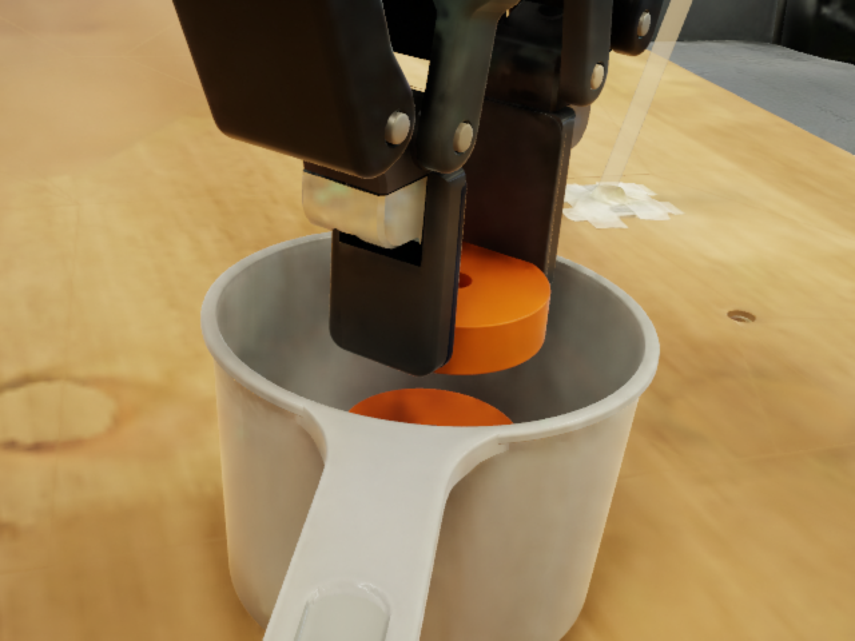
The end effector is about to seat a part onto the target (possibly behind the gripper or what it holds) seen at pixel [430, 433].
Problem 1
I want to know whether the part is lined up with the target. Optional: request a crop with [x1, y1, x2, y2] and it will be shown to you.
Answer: [320, 230, 650, 560]
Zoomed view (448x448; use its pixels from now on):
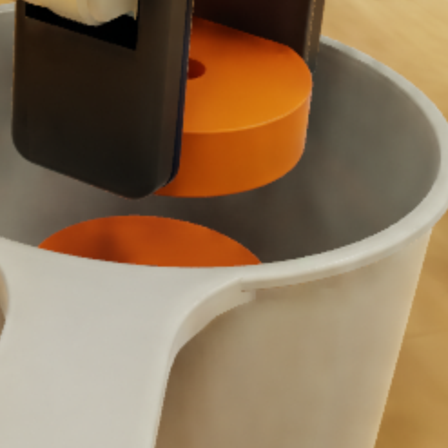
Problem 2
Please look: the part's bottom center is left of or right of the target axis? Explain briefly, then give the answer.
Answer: Bottom at (174, 131), target at (149, 276)
Gap along the axis ≈ 24.6 mm
Pushed straight on, it lands at (160, 281)
Its miss has a component of 10.8 px right
Scale that way ≈ 6.82 px/mm
Offset = 10.8 / 6.82 = 1.6 mm
Answer: Right
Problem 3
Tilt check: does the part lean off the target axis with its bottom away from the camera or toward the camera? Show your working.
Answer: If it were straight, the part would be seen about 63° from end-on
It's seen about 62° from end-on
Its tail end leans 63 - 62 = 1° toward the camera, so its bottom points away from the camera
Answer: Away
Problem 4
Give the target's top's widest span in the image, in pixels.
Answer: 249 px
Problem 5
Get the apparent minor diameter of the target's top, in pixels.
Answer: 131 px
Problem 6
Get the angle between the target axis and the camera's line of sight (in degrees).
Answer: 58 degrees
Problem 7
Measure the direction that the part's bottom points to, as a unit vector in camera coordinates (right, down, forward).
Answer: [-0.07, 0.88, 0.47]
